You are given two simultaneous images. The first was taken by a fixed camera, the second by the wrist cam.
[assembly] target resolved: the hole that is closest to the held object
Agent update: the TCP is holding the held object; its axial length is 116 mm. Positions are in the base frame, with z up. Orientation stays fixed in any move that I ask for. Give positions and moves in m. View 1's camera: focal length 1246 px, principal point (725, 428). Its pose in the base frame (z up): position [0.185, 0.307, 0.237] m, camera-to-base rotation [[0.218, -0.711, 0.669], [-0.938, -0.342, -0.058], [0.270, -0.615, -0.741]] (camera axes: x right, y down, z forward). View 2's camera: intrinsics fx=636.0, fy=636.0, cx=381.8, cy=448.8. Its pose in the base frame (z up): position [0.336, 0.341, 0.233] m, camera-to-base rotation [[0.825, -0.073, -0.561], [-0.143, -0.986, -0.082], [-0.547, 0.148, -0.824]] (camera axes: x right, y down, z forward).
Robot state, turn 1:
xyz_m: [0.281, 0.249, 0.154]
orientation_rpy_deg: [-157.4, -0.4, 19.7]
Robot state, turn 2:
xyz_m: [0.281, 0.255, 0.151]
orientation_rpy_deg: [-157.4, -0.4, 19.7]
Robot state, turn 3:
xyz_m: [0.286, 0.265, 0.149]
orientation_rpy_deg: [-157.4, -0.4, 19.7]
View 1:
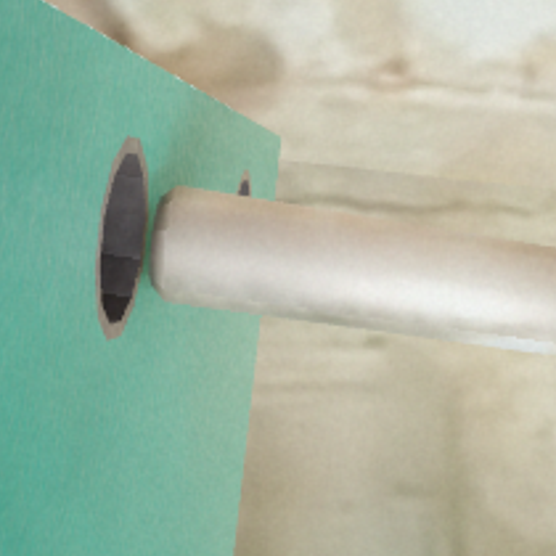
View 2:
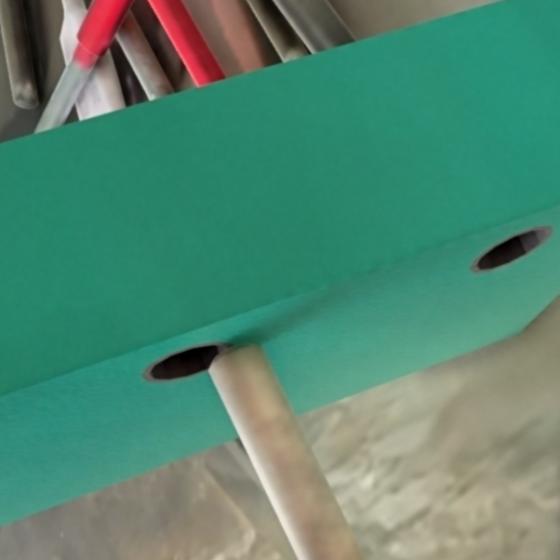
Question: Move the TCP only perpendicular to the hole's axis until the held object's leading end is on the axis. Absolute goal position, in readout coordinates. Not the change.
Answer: [0.281, 0.264, 0.154]
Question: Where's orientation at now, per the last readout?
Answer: [-157.4, -0.4, 19.7]
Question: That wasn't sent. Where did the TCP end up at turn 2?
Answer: [0.281, 0.255, 0.151]
